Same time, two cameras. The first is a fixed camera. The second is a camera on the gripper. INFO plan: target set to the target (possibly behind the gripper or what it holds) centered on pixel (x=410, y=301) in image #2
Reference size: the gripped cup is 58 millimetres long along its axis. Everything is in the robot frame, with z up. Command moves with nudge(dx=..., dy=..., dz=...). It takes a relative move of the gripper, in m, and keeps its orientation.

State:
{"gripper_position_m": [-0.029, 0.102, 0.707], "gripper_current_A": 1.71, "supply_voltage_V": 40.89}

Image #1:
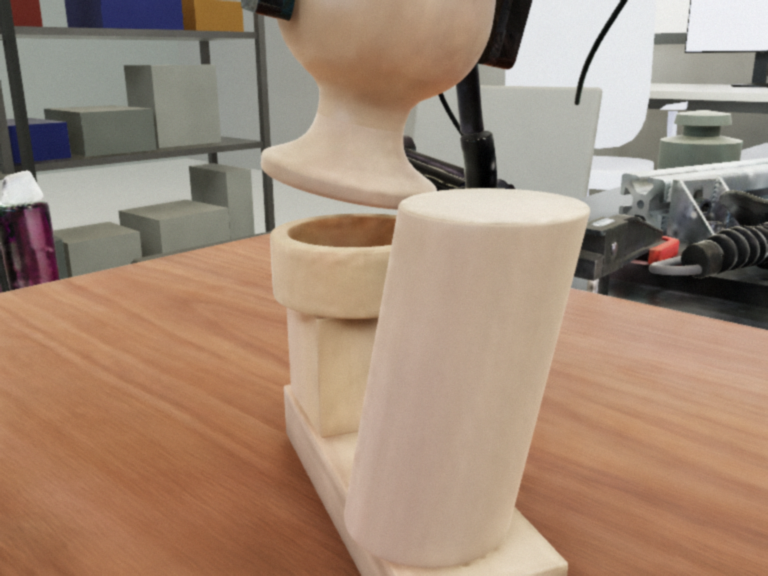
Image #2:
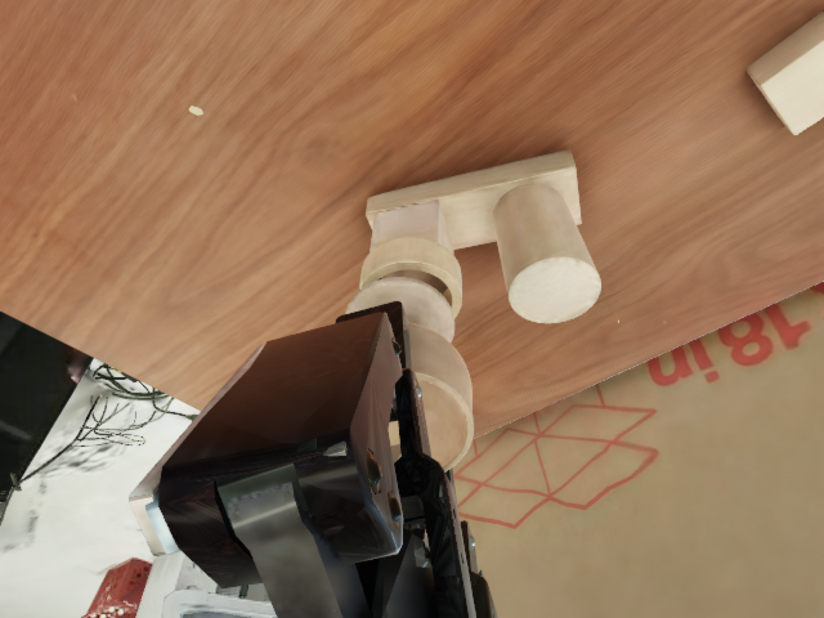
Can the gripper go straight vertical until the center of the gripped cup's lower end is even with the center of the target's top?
nudge(dx=0.000, dy=0.000, dz=-0.010)
